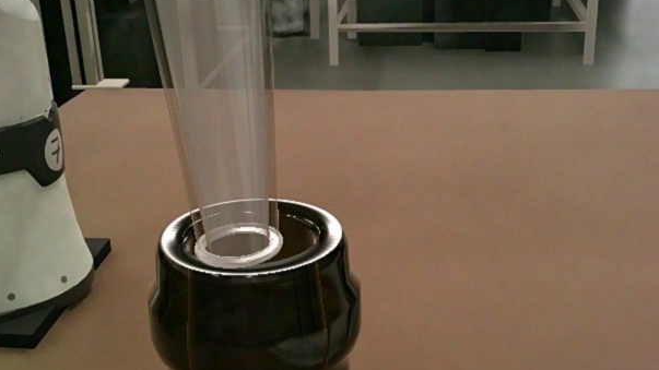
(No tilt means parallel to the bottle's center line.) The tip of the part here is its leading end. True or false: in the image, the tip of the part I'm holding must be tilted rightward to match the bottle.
False
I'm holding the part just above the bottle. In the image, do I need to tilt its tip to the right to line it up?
No
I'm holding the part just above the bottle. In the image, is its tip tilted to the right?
Yes
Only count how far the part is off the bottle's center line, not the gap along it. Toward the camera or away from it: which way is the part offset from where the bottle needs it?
Toward
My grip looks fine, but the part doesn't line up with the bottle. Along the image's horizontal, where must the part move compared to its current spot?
To the right of it.
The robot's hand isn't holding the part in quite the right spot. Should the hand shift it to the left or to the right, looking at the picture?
It should shift it to the right.
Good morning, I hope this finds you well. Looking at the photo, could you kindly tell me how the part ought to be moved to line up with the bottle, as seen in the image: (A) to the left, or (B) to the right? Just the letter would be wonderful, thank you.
B
